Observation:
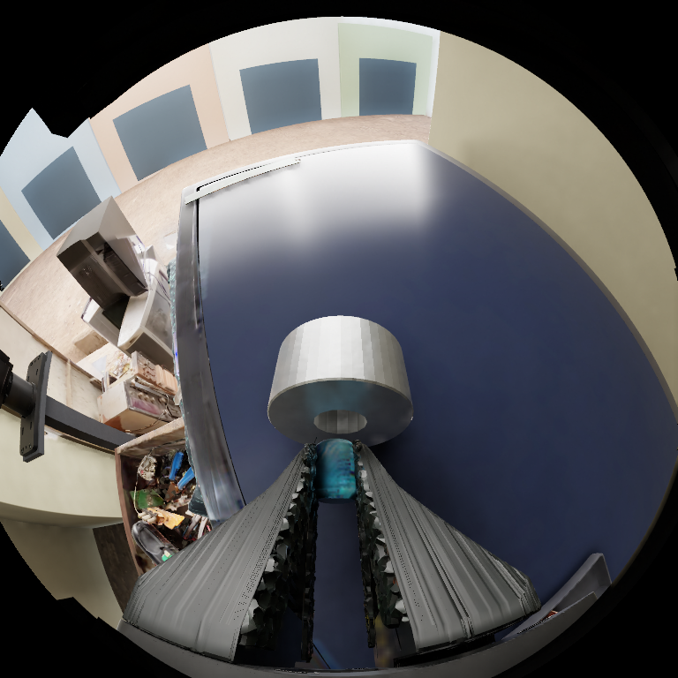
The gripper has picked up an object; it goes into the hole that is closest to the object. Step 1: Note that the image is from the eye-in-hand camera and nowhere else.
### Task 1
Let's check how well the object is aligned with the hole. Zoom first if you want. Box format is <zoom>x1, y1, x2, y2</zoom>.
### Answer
<zoom>240, 350, 410, 520</zoom>
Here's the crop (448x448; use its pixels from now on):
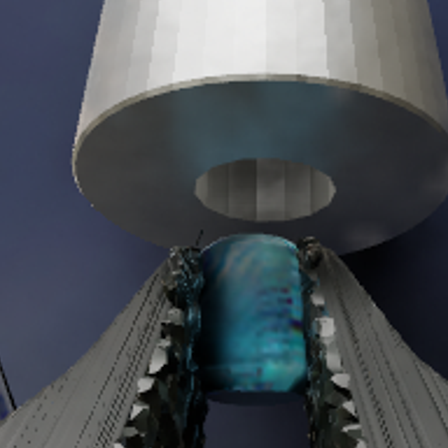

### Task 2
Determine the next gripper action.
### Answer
Move the object 1.6 mm right and 1.9 mm to the near side. Then slide it straight in.

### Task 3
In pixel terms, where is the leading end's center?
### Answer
(253, 250)

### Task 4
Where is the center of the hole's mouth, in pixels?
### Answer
(264, 192)

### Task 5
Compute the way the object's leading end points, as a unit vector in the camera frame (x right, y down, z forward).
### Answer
[0.00, -0.69, 0.72]

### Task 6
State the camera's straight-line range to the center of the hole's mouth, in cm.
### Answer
10.5 cm

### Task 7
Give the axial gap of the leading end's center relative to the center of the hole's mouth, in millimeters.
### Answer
8.8 mm

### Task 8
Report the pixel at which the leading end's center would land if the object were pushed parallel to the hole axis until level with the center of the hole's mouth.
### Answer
(254, 198)
